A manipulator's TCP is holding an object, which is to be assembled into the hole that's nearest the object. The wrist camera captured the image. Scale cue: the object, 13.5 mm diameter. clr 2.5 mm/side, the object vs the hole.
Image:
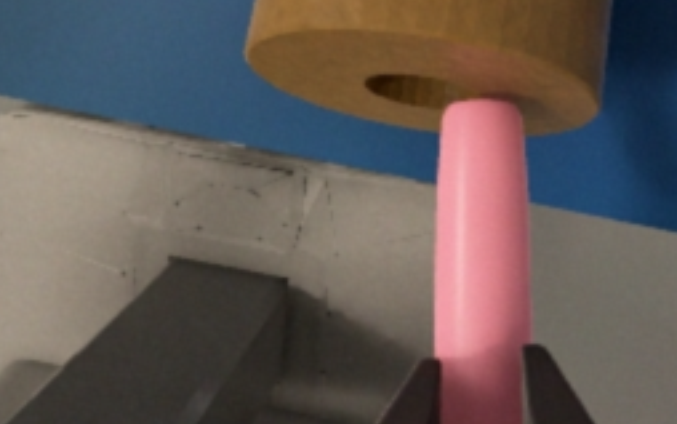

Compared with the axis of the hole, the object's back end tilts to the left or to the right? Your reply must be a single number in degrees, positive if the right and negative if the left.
8
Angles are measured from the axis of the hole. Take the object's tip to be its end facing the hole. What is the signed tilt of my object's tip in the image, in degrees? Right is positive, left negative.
-8°
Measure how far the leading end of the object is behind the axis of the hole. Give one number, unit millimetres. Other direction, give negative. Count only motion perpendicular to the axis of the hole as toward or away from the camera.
-6
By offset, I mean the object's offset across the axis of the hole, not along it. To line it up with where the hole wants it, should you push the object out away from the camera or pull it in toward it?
Push out
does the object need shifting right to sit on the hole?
no
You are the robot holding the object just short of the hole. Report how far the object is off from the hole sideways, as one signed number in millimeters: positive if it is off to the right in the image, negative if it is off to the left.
+9 mm
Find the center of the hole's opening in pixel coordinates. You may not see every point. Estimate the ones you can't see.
(422, 92)
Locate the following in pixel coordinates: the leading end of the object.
(482, 108)
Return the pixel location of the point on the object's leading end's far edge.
(479, 117)
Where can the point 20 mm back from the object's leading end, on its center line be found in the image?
(482, 245)
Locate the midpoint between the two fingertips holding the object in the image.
(481, 387)
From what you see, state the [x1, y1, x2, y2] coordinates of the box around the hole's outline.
[363, 73, 482, 109]
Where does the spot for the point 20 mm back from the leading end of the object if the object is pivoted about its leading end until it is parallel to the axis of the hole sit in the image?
(463, 244)
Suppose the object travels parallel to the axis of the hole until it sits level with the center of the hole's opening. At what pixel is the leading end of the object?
(484, 91)
